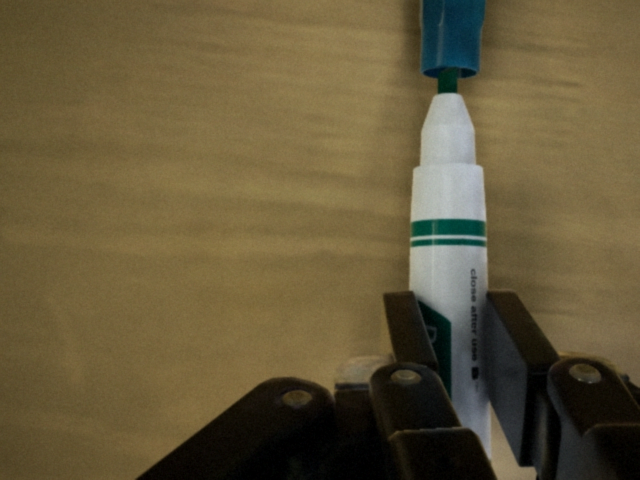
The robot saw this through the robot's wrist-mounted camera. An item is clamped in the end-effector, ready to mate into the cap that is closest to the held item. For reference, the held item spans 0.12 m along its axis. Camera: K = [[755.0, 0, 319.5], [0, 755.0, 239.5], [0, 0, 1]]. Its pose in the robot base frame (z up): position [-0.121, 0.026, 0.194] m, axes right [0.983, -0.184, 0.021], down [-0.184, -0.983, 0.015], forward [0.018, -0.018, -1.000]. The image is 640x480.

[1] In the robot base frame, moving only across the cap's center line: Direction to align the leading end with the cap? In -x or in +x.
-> +x
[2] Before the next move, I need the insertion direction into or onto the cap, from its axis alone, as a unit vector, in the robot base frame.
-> [0.22, 0.98, -0.01]
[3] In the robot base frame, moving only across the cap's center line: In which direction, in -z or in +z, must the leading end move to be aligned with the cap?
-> -z
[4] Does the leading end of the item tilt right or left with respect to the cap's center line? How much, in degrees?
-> left, 2.2 degrees
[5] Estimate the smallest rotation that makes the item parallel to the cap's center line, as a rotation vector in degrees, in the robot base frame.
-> [5, -1, -1]
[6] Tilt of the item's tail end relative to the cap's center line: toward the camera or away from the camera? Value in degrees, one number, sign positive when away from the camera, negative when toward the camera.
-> -4.7
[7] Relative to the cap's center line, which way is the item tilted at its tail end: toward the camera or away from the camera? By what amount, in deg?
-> toward, 4.7 degrees
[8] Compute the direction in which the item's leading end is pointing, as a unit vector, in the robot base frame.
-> [0.20, 0.98, -0.10]
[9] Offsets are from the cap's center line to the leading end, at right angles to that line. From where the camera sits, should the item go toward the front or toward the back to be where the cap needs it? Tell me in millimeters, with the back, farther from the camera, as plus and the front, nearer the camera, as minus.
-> +10 mm
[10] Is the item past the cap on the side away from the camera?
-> No
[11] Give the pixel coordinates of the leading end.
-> [449, 65]
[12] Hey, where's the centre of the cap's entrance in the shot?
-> [449, 73]
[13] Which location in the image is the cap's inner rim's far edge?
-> [449, 78]
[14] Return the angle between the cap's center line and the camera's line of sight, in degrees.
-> 77.4 degrees
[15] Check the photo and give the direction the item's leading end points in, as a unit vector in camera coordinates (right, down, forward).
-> [0.01, -1.00, 0.09]
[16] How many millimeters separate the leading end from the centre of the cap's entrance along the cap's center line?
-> 1 mm
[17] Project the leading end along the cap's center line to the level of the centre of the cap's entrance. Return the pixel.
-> [449, 63]
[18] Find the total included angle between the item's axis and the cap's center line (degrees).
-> 5.2 degrees
